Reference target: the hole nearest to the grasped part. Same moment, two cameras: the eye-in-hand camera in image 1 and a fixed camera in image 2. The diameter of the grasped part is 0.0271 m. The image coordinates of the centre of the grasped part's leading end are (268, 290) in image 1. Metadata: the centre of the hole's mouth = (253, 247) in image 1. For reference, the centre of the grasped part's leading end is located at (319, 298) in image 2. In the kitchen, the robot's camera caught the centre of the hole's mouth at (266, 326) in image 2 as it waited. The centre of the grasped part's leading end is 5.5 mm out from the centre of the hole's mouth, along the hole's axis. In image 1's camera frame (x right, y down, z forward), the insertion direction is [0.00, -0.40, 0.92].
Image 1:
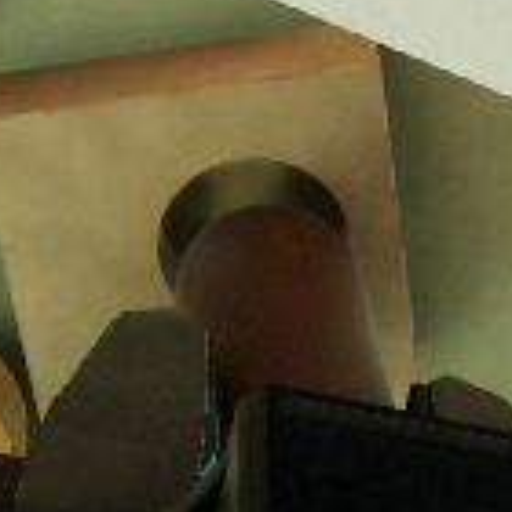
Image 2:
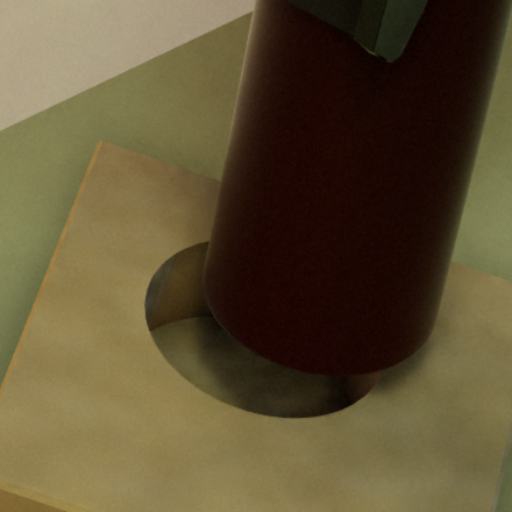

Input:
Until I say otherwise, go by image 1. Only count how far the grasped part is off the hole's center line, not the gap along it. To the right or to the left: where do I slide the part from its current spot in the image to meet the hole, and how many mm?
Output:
To the left, 2 mm
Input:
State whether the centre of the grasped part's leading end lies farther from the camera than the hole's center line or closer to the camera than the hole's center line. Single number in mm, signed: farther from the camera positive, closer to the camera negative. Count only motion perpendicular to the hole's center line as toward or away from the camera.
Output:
4
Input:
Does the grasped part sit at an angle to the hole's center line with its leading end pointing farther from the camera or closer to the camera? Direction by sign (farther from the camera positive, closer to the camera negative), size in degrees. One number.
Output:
6
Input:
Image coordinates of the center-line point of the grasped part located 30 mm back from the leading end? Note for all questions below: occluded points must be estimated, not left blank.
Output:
(277, 372)
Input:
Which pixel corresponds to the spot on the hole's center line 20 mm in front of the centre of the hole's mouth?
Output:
(255, 310)
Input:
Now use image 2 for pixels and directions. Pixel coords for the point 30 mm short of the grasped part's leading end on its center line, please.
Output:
(364, 91)
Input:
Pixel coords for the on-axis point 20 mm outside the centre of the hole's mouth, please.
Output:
(311, 201)
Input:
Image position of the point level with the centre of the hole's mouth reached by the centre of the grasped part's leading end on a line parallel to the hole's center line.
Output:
(307, 331)
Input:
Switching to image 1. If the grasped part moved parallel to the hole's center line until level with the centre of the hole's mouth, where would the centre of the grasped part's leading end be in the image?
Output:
(267, 274)
